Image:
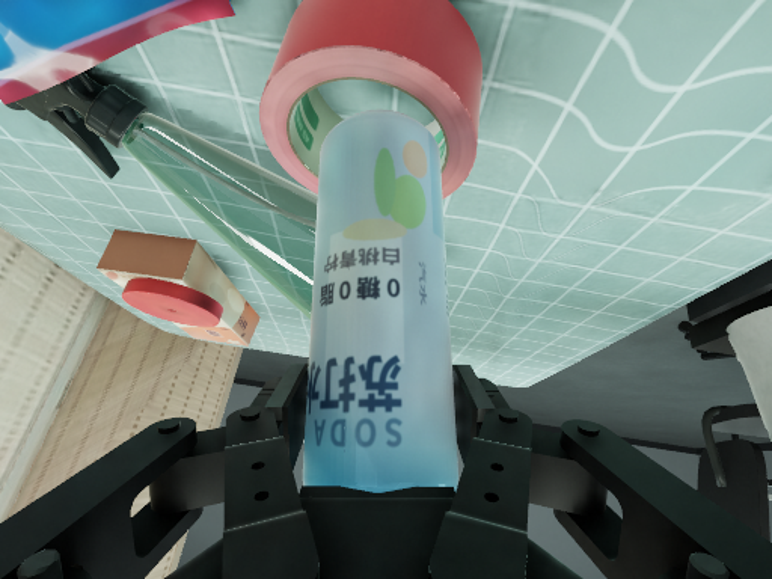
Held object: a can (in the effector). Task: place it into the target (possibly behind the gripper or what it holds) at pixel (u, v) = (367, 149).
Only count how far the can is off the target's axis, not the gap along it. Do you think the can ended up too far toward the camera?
Yes
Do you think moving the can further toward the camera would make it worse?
Yes
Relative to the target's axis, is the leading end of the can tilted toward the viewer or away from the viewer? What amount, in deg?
4° toward
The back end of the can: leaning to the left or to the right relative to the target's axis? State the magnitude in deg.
10° right
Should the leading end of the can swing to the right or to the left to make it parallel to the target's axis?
Right
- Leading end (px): [380, 144]
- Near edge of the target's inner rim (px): [380, 83]
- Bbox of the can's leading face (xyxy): [329, 107, 430, 173]
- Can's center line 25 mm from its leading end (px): [380, 193]
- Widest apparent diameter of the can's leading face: 101 px
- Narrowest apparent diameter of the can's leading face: 66 px
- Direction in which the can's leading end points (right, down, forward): [-0.01, -0.95, 0.32]
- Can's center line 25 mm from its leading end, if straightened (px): [370, 189]
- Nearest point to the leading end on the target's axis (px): [365, 159]
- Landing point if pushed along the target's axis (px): [382, 133]
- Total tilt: 10°
